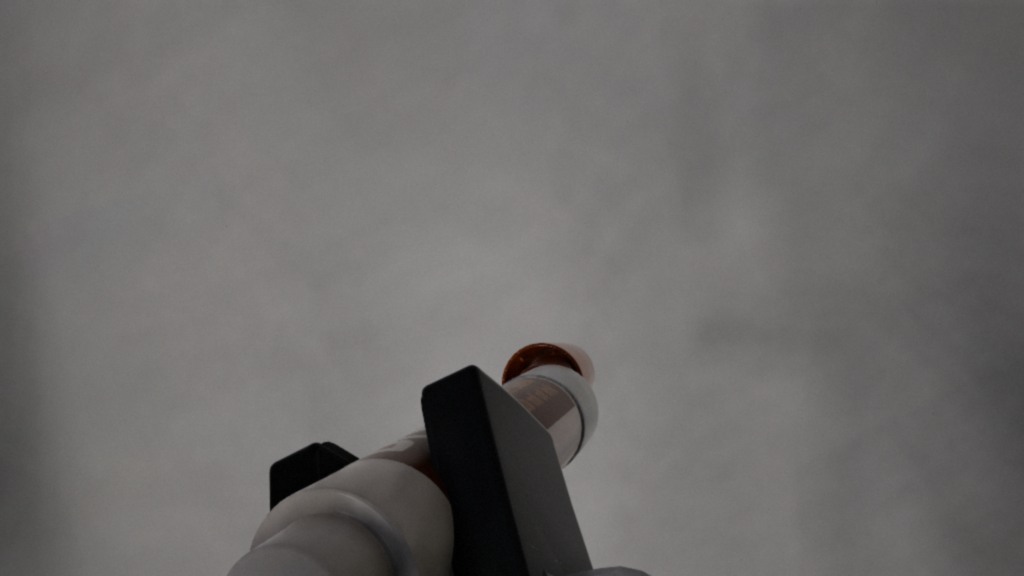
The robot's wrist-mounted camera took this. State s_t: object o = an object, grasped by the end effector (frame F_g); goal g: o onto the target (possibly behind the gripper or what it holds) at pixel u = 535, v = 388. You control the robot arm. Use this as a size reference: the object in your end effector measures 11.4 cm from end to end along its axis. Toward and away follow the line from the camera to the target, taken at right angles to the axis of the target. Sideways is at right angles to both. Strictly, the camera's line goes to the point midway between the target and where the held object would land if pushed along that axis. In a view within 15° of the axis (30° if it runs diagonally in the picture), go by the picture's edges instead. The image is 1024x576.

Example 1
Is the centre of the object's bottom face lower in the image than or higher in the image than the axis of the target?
Lower

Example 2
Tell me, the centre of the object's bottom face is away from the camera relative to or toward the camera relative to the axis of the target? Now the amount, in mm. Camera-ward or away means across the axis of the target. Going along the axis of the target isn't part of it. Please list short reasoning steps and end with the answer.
Leading end at [553, 410], target at [535, 388]
Gap along the axis ≈ 10.0 mm
Pushed straight on, it lands at [563, 403]
Its miss has a component of 16.4 px toward the camera
Scale that way ≈ 4.69 px/mm
Offset = 16.4 / 4.69 = 3.5 mm
=> Toward, 3.5 mm

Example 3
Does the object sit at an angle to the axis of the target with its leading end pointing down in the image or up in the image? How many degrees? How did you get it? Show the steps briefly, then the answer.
Leading end at [553, 410]
50 mm back along its center line: [475, 470]
If it were straight, that would be at [472, 465]
The difference has a component of 5.6 px down in the image
At about 7.4 px/mm, that's 5.6 / 7.4 = 0.8 mm
Its tail end leans asin(0.8 / 50) = 1° that way, so its leading end points up in the image
=> Up, 1°

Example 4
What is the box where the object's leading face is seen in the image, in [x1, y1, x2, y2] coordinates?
[508, 364, 599, 456]

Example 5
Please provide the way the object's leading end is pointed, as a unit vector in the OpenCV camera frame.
[0.26, -0.03, 0.97]

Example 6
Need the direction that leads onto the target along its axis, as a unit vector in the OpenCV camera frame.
[0.27, -0.01, 0.96]

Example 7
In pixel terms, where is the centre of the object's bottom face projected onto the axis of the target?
[523, 394]

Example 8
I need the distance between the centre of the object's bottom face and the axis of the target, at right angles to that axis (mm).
6.5 mm
